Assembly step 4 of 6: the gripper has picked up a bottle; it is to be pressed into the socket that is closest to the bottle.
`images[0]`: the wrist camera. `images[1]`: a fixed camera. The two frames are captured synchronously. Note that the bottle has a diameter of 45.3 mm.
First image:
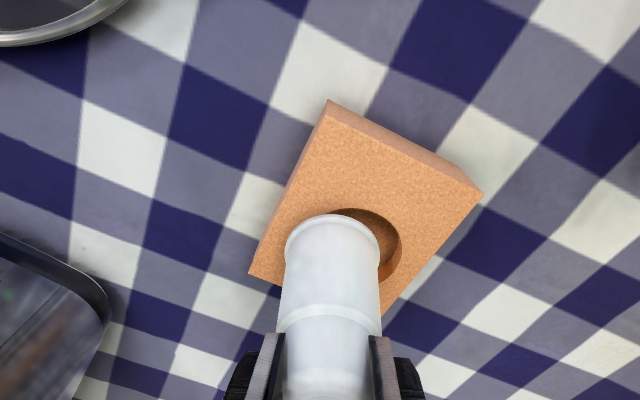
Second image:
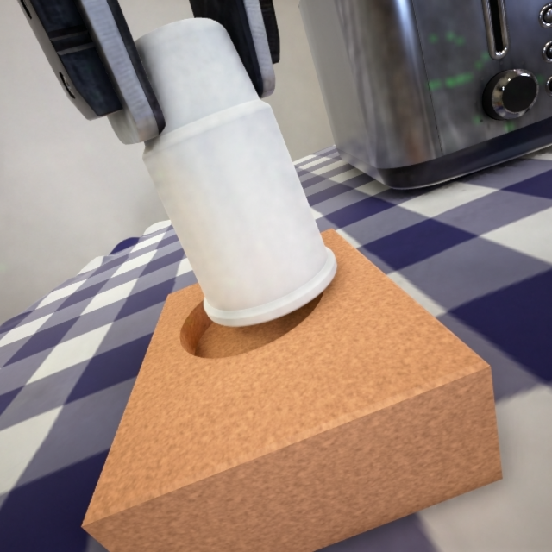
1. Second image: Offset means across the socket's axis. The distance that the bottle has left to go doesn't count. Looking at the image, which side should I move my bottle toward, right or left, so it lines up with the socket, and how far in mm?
Left, 8.5 mm
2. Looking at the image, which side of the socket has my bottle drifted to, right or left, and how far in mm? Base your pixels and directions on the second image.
Right, 8.5 mm
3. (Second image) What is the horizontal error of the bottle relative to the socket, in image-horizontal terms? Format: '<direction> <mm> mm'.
right 8.5 mm
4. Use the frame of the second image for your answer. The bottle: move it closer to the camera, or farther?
Closer
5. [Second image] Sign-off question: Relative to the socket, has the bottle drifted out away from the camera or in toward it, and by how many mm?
Out away from the camera, 2.6 mm
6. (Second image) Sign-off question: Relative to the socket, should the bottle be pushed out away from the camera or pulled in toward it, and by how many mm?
In toward the camera, 2.6 mm
